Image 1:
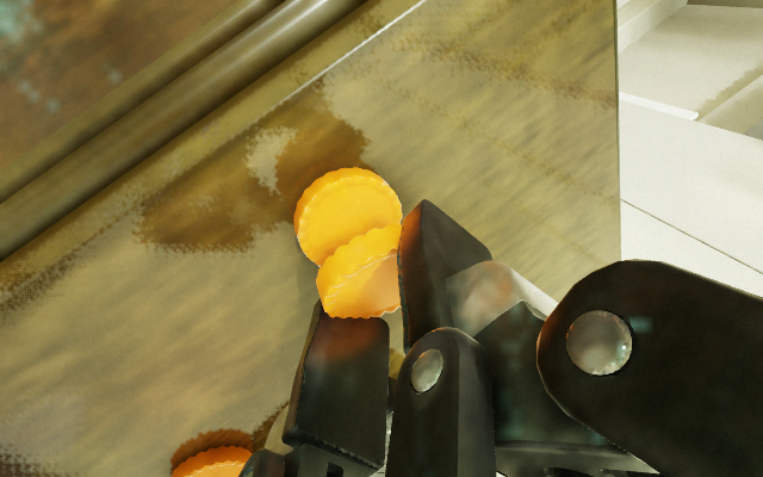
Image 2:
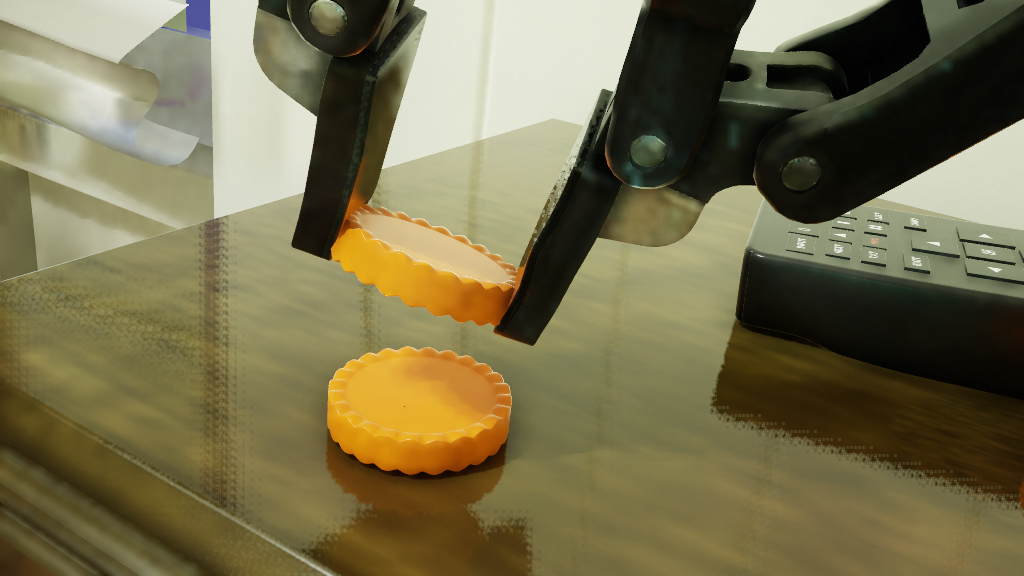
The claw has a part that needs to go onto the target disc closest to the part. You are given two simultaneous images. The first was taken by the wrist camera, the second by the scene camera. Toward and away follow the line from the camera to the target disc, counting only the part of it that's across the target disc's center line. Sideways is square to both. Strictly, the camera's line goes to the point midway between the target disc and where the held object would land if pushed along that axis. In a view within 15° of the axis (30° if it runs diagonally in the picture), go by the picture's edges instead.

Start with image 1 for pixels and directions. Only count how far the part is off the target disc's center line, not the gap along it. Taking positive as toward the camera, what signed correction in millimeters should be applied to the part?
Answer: -1.4 mm
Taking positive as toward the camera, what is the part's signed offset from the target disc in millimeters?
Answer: +1.4 mm
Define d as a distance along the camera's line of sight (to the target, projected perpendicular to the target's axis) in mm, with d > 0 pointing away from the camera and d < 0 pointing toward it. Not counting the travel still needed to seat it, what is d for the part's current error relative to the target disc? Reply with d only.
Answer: -1.4
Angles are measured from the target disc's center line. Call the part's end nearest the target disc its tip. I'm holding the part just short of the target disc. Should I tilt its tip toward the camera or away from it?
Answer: Away from the camera.
